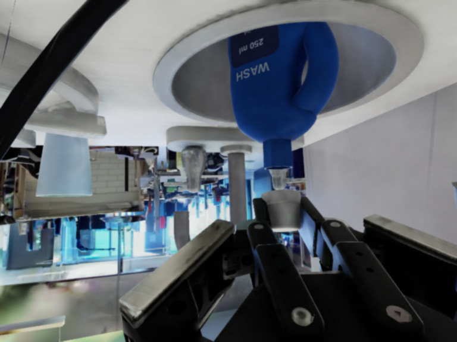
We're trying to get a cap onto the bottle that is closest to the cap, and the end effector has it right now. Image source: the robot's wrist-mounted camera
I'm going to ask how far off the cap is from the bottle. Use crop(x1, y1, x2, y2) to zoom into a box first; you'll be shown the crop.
crop(230, 130, 340, 240)
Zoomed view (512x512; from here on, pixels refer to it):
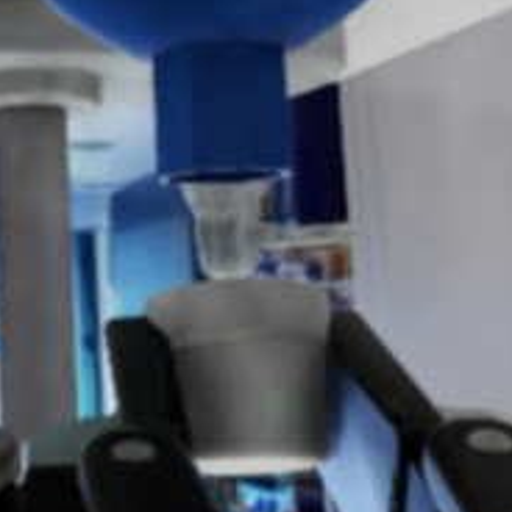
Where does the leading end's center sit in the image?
(233, 300)
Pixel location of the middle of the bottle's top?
(224, 177)
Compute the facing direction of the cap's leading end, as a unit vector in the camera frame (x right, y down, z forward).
[-0.01, -0.94, 0.33]
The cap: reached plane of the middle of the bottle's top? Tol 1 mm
No
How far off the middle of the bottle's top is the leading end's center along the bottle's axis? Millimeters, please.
18.1 mm
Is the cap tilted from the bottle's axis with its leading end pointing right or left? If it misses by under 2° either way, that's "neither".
neither
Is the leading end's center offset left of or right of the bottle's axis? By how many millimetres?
0.3 mm right
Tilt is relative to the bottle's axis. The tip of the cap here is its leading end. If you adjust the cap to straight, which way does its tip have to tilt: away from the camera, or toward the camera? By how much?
Toward the camera, 13 degrees
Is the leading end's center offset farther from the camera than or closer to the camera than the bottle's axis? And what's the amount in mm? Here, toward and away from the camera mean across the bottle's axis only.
Unclear from this view: somewhere between 13.0 mm closer and 2.0 mm farther. I'd look again from closer, or from another side.
